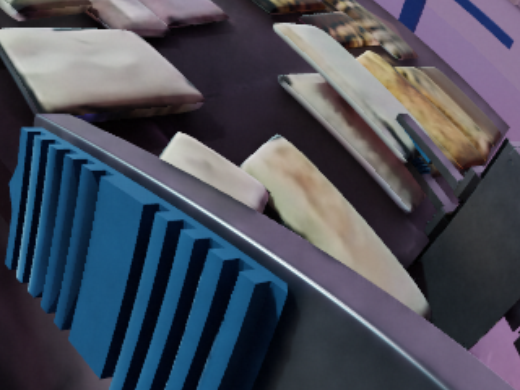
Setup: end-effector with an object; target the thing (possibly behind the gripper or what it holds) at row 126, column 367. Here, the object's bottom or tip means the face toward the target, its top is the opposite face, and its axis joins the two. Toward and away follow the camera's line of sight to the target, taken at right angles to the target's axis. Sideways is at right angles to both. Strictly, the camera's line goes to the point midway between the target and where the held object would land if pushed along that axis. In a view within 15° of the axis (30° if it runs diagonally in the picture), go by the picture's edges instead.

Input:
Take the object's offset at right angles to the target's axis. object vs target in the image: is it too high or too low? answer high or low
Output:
high
